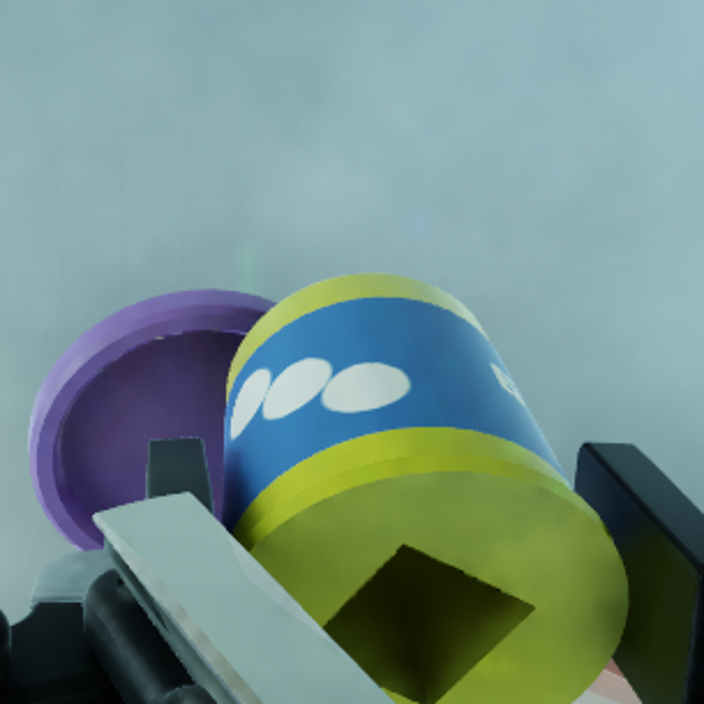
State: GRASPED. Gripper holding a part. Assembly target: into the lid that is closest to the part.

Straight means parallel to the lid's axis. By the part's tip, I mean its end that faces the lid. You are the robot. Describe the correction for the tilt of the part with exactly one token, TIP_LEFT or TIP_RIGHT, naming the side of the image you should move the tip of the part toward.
TIP_LEFT

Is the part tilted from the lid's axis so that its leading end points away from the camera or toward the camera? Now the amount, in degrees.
toward, 2°

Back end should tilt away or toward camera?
toward

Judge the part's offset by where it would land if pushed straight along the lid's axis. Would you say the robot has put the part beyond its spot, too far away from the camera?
No

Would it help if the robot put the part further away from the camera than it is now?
Yes

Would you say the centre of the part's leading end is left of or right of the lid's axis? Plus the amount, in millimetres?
right, 26.0 mm

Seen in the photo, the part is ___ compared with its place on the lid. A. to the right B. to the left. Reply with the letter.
A
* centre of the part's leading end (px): [357, 380]
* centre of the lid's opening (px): [198, 454]
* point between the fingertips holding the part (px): [381, 502]
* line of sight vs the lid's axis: 36°
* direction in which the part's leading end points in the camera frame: [-0.03, -0.54, 0.84]
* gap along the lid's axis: 7.7 mm
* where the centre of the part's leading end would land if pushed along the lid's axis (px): [345, 353]
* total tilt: 6°
